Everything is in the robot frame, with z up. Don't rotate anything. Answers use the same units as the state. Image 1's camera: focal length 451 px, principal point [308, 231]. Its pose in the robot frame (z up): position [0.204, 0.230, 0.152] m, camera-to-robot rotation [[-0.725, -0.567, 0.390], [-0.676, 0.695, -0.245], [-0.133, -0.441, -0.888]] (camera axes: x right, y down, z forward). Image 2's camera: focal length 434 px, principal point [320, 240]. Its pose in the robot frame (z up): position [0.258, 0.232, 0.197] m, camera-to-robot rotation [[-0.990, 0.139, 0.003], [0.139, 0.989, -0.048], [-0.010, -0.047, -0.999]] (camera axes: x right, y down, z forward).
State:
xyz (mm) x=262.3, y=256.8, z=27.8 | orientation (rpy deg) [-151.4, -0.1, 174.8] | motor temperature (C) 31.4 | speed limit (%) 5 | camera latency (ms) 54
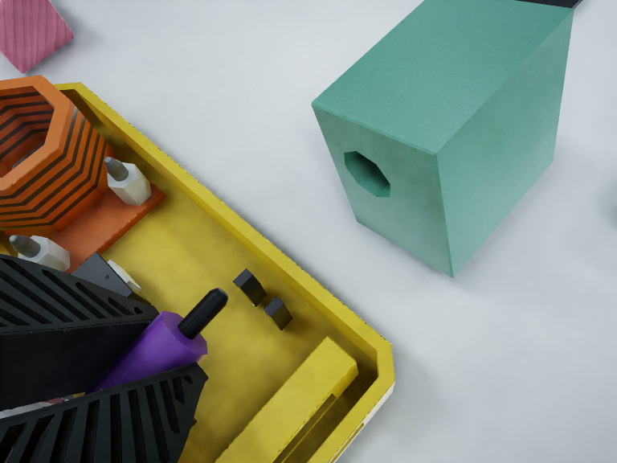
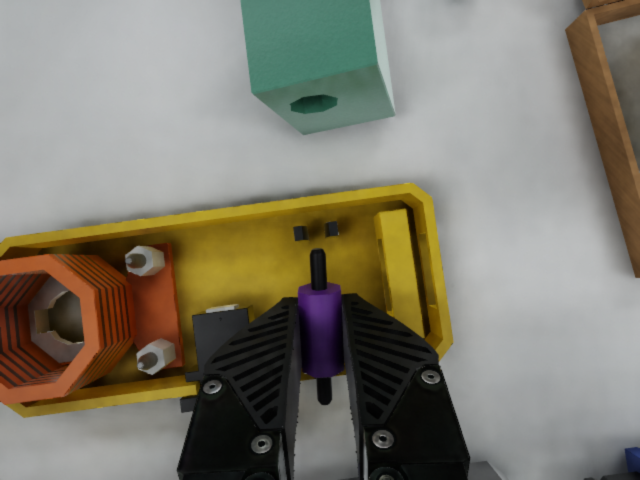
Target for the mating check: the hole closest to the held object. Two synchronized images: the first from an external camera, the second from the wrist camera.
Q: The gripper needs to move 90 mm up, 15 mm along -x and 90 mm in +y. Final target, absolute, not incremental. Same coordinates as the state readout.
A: x=247.3, y=346.8, z=117.8

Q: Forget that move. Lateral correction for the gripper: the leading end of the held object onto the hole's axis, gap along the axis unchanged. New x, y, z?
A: x=256.9, y=256.9, z=27.3
